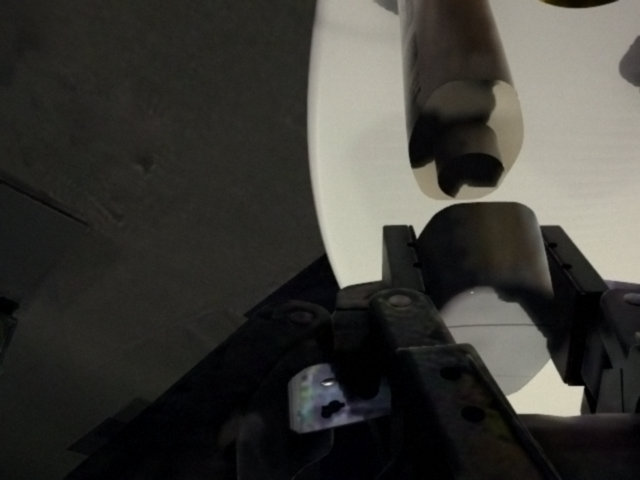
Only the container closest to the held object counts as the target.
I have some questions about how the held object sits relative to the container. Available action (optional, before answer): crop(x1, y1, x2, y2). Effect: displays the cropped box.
crop(290, 110, 640, 460)
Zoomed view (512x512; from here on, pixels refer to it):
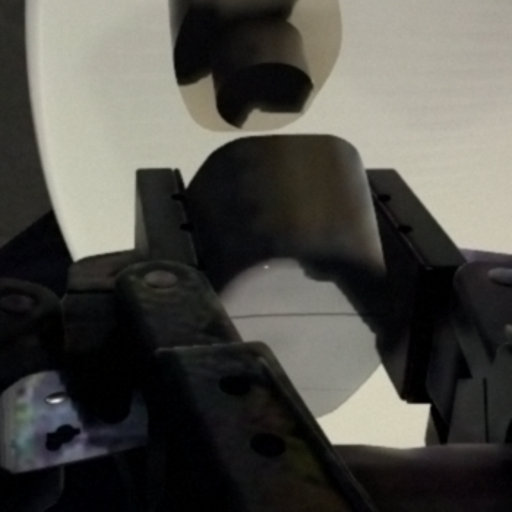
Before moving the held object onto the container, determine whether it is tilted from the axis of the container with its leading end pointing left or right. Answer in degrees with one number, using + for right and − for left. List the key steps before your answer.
Leading end at (268, 230)
20 mm back along its center line: (287, 336)
If it were straight, that would be at (285, 336)
The difference has a component of 2.1 px right
At about 6.86 px/mm, that's 2.1 / 6.86 = 0.3 mm
Its rear end leans asin(0.3 / 20) = 1° that way, so its leading end points left
Answer: -1
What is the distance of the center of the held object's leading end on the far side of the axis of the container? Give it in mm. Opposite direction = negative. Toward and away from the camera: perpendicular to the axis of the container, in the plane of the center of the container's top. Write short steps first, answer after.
Leading end at (268, 230), container at (265, 98)
Gap along the axis ≈ 33.2 mm
Pushed straight on, it lands at (245, 86)
Its miss has a component of 15.5 px toward the camera
Scale that way ≈ 3.78 px/mm
Offset = 15.5 / 3.78 = 4.1 mm
Answer: -4.1
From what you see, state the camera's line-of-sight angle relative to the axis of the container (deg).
46
